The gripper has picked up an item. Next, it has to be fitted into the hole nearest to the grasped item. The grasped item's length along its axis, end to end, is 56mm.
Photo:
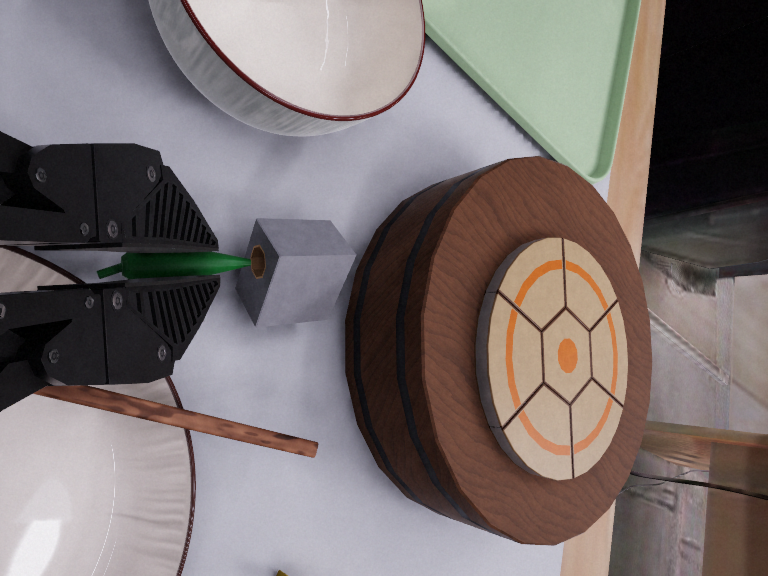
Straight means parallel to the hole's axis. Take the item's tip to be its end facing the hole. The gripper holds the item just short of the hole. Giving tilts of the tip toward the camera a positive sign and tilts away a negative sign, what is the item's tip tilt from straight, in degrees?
+8°
